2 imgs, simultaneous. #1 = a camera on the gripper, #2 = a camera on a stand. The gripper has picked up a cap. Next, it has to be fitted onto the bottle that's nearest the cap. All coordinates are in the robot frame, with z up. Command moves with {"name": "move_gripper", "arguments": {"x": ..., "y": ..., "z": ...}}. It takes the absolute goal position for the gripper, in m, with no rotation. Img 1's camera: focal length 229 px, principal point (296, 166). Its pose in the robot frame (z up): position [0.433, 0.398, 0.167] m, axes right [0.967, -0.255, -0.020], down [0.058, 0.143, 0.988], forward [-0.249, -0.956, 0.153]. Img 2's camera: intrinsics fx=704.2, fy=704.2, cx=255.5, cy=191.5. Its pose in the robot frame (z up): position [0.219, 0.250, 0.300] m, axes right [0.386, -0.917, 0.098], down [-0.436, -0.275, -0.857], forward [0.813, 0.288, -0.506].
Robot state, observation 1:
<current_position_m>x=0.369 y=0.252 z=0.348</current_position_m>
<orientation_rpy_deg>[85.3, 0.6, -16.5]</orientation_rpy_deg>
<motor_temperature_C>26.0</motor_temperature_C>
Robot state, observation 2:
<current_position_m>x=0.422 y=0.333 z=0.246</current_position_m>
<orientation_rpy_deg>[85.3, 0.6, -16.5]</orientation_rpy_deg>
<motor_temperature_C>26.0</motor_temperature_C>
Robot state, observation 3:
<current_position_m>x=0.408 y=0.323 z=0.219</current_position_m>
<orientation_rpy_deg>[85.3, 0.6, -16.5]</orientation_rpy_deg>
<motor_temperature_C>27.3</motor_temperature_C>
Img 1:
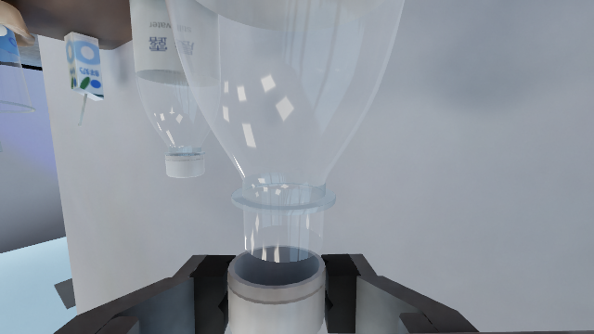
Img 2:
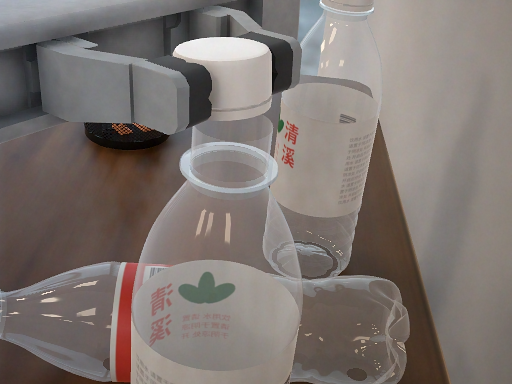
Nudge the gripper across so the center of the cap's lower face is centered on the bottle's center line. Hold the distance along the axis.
{"name": "move_gripper", "arguments": {"x": 0.409, "y": 0.319, "z": 0.219}}
